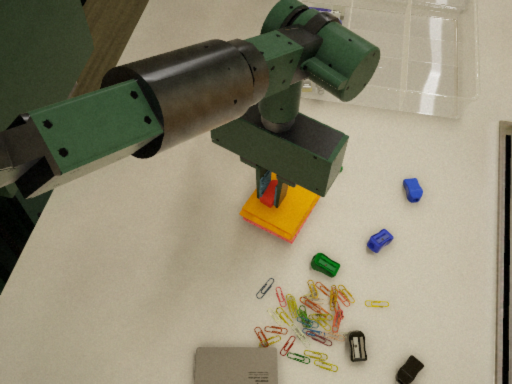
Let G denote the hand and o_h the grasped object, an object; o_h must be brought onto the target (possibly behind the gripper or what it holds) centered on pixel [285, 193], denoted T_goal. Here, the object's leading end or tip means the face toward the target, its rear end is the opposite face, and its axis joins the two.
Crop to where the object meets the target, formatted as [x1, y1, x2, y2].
[160, 110, 360, 310]
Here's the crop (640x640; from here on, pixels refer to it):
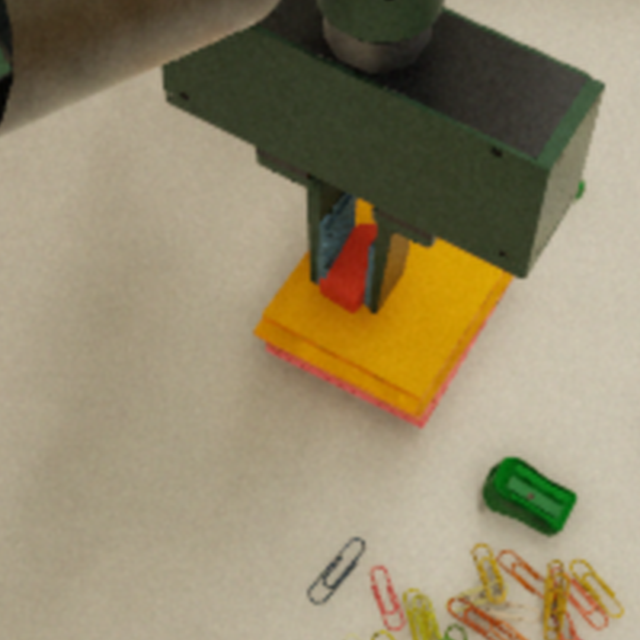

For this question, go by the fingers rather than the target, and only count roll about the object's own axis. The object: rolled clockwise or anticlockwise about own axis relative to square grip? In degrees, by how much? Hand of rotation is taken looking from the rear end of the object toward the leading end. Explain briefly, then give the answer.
Across its leading end, its midline runs from (342, 262) to (379, 286)
Square in the fingers, that would run from (340, 264) to (380, 284)
So it's rolled about 6° clockwise
Final answer: clockwise, 6°

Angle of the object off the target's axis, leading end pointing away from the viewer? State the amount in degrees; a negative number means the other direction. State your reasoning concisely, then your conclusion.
Leading end at (360, 274)
10 mm back along its center line: (360, 262)
If it were straight, that would be at (361, 261)
The difference has a component of 1.4 px toward the viewer
At about 2.04 px/mm, that's 1.4 / 2.04 = 0.7 mm
Its rear end leans asin(0.7 / 10) = 4° that way, so its leading end points away from the viewer
Final answer: 4

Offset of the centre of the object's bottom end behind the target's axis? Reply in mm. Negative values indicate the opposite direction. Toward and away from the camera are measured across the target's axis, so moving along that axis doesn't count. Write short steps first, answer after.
Leading end at (360, 274), target at (401, 266)
Gap along the axis ≈ 3.6 mm
Pushed straight on, it lands at (360, 278)
Its miss has a component of 15.0 px toward the viewer
Scale that way ≈ 2.02 px/mm
Offset = 15.0 / 2.02 = 7.4 mm
Final answer: -7.4
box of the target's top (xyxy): [273, 160, 531, 393]
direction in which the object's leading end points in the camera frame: [0.04, 0.48, 0.88]
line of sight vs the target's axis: 32°
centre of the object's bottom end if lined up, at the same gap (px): (401, 261)
